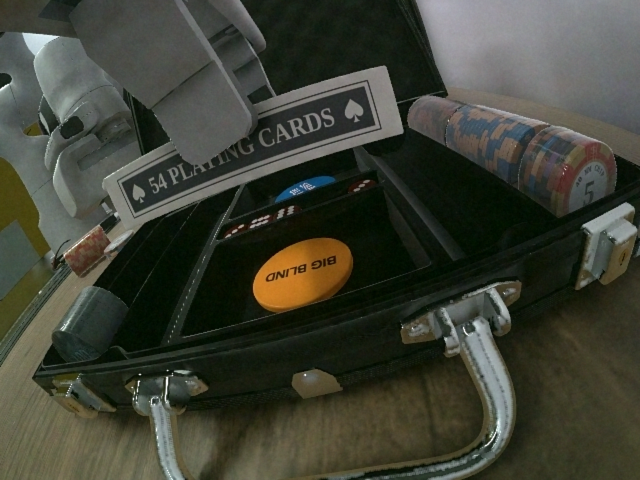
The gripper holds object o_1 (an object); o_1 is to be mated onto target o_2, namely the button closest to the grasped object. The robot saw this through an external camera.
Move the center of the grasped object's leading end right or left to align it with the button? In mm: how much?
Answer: left, 5 mm
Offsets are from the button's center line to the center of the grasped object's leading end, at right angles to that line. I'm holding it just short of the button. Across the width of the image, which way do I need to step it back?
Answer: To the left.
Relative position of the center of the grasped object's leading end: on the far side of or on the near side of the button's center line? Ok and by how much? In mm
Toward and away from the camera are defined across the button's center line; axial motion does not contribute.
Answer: near side, 5 mm
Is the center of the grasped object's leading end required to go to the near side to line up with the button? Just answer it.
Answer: no
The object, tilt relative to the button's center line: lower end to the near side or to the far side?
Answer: near side
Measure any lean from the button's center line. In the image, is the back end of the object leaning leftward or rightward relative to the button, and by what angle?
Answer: Rightward, 3°
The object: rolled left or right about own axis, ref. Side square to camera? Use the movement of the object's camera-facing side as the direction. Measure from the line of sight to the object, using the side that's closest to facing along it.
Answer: left
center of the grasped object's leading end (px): [262, 162]
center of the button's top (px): [299, 268]
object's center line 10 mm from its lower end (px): [253, 137]
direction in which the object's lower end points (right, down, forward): [0.30, 0.86, 0.41]
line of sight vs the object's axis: 84°
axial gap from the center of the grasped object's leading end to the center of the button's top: 52 mm
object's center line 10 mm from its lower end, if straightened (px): [252, 138]
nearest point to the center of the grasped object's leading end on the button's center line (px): [251, 165]
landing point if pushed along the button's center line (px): [311, 269]
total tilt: 6°
